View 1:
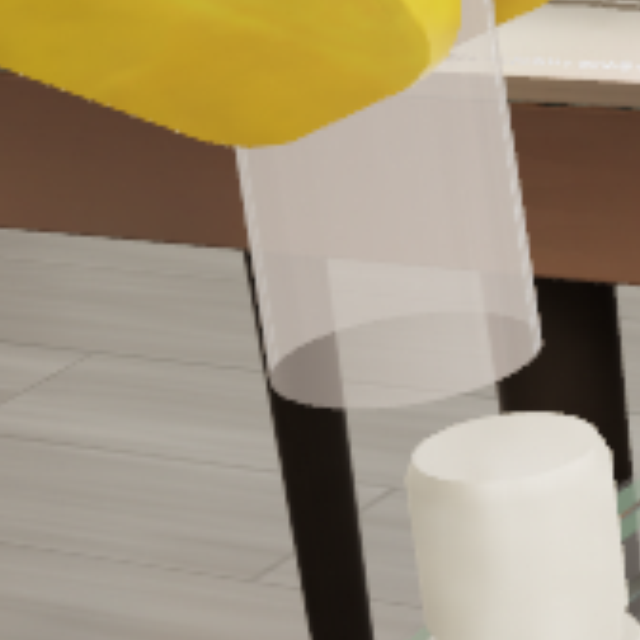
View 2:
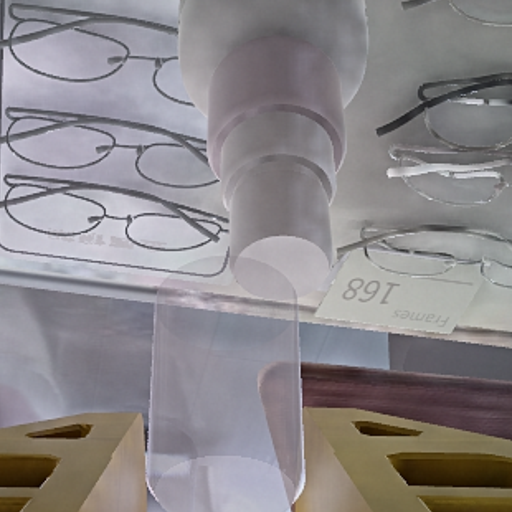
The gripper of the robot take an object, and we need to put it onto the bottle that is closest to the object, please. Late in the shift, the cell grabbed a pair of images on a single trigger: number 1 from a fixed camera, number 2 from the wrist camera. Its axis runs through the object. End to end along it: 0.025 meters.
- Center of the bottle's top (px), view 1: (505, 446)
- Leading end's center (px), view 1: (405, 358)
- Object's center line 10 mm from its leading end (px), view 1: (381, 198)
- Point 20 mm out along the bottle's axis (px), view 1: (465, 133)
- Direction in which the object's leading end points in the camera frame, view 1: [0.16, 0.90, 0.41]
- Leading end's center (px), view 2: (226, 305)
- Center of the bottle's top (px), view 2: (281, 269)
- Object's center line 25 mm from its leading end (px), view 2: (224, 493)
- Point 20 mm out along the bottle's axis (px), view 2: (286, 402)
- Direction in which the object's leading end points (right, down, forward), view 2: [0.05, -0.76, 0.65]
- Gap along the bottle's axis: 8.2 mm
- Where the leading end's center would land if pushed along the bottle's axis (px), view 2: (226, 254)
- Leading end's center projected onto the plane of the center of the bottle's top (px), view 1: (422, 486)
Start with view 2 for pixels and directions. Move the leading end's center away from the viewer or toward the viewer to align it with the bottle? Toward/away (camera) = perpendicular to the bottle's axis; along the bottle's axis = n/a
Away
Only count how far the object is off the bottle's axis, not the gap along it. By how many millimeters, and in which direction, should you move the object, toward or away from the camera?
2.9 mm away from the camera
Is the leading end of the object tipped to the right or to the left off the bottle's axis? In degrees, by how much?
0 degrees
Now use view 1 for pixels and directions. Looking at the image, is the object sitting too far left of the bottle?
Yes
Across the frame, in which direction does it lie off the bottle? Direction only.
left
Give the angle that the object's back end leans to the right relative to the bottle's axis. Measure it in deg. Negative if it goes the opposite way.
-1
